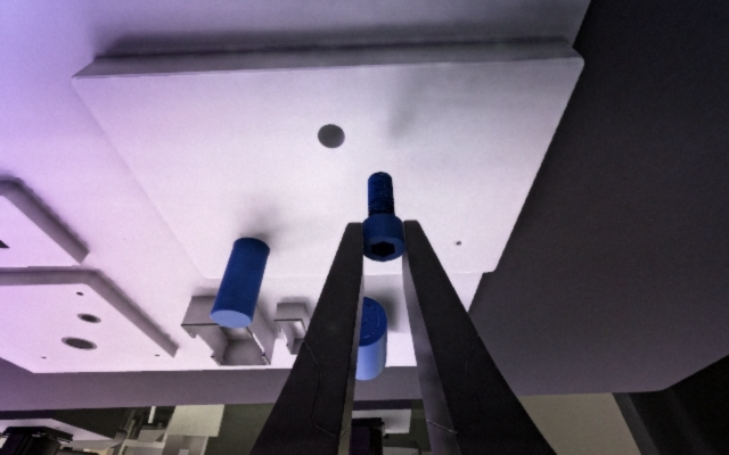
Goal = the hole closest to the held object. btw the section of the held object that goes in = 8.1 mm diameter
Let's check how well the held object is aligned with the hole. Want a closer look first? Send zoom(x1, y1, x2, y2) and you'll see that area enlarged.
zoom(270, 70, 440, 240)
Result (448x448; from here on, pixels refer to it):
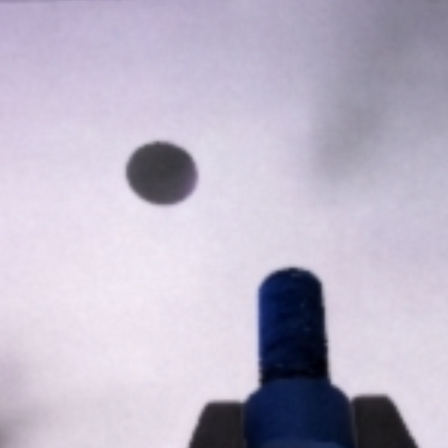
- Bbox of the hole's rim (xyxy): [127, 143, 196, 204]

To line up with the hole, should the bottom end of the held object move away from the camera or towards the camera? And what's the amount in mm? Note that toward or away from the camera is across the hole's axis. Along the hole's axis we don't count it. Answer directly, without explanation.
Towards, 8.1 mm

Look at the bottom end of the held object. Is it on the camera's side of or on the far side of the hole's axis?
Far side
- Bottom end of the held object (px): [290, 289]
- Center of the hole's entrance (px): [162, 174]
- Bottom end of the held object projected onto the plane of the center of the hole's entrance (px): [286, 231]
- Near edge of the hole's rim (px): [161, 142]

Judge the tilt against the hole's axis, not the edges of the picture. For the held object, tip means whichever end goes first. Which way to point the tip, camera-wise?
Away from the camera.

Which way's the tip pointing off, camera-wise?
Toward the camera.
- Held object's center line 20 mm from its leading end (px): [296, 411]
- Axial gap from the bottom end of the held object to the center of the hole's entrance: 12.3 mm
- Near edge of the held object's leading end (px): [292, 264]
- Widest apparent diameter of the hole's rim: 71 px
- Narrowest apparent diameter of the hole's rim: 61 px
